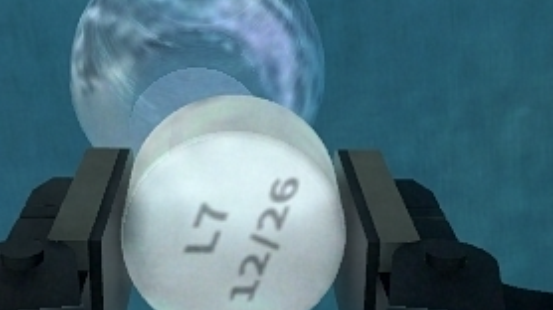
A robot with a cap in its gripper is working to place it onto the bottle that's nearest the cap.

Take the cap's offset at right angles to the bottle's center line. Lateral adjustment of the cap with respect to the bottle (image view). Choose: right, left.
Left
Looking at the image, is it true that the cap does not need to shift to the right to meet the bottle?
Yes
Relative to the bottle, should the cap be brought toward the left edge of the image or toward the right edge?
It should be brought toward the left edge.
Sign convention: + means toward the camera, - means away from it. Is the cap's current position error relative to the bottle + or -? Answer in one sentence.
The error is +.
